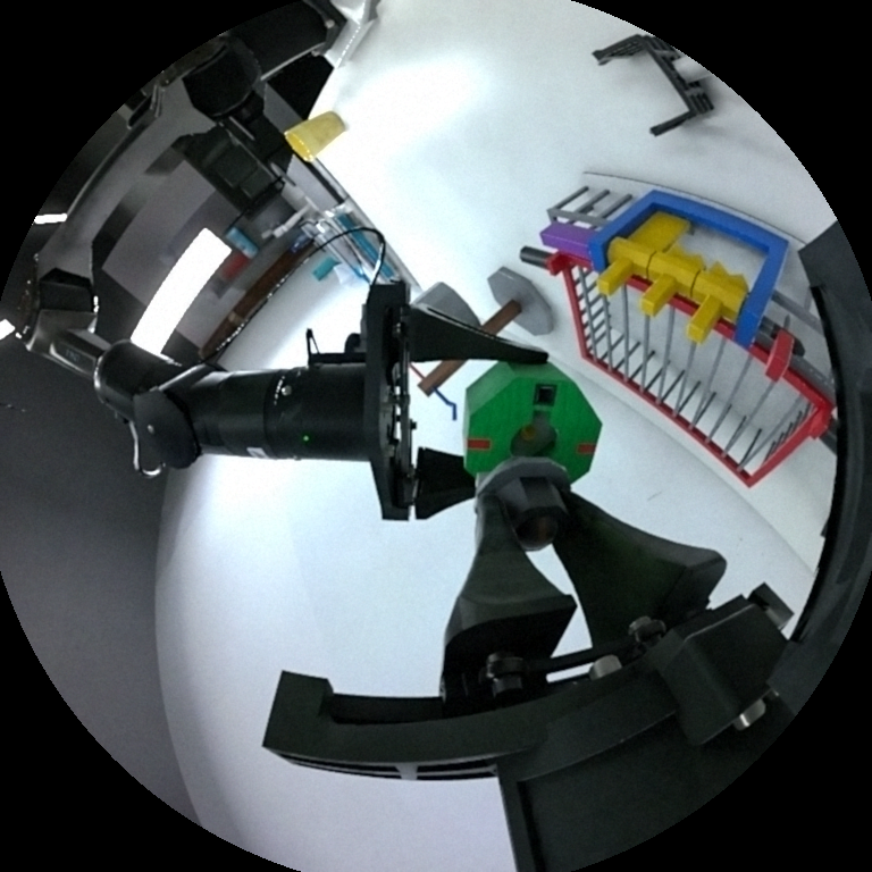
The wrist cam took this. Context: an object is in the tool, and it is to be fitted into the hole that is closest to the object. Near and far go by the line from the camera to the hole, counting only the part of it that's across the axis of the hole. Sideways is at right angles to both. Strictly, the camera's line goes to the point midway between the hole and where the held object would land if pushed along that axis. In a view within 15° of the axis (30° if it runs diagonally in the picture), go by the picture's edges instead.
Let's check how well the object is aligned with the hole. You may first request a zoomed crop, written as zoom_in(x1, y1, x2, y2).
zoom_in(440, 340, 680, 580)
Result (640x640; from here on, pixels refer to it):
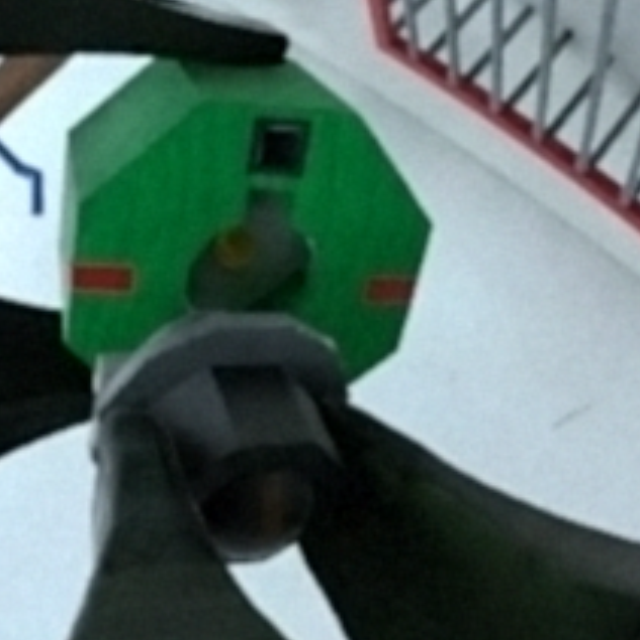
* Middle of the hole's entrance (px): [253, 285]
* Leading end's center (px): [198, 362]
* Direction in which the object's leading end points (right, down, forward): [-0.06, -0.54, 0.84]
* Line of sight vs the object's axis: 44°
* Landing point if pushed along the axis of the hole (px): [184, 315]
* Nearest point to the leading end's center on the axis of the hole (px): [275, 329]
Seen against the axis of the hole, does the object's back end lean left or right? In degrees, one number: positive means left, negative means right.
-2
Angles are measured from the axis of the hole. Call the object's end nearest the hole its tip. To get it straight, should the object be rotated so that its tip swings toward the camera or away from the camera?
Away from the camera
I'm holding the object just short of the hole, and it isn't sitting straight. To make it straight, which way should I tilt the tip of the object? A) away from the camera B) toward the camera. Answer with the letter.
A
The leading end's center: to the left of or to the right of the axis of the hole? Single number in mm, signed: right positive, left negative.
-14
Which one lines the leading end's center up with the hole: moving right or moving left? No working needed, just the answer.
Right
